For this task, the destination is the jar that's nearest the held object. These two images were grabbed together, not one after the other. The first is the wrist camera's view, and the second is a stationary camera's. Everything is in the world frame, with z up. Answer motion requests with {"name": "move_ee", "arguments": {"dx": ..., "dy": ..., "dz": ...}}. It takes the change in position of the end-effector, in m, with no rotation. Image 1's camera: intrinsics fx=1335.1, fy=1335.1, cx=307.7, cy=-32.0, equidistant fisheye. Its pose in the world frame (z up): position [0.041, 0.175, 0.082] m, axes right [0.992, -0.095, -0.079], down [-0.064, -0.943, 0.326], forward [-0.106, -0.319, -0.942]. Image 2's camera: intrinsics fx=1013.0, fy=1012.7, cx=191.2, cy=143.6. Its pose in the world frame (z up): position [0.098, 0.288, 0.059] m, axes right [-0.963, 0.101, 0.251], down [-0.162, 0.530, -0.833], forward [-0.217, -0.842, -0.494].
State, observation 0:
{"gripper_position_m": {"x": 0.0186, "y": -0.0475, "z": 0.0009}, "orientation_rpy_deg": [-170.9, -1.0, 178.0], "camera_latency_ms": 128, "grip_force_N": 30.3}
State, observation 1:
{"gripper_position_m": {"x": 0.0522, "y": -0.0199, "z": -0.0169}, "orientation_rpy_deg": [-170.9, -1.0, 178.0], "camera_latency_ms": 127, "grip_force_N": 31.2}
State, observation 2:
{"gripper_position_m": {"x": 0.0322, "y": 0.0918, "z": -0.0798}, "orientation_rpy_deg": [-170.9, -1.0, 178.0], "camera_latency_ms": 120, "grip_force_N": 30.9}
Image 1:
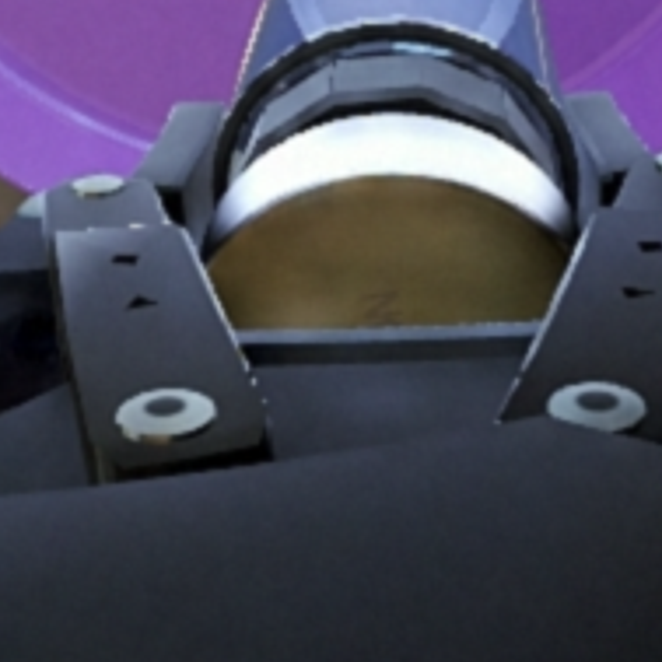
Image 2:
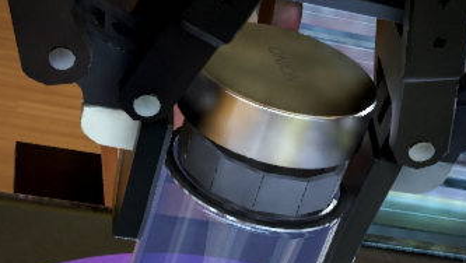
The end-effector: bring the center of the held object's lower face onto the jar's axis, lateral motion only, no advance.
{"name": "move_ee", "arguments": {"dx": 0.0004, "dy": 0.0055, "dz": 0.0000}}

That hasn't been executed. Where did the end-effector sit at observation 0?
{"x": 0.0186, "y": -0.0475, "z": 0.0009}
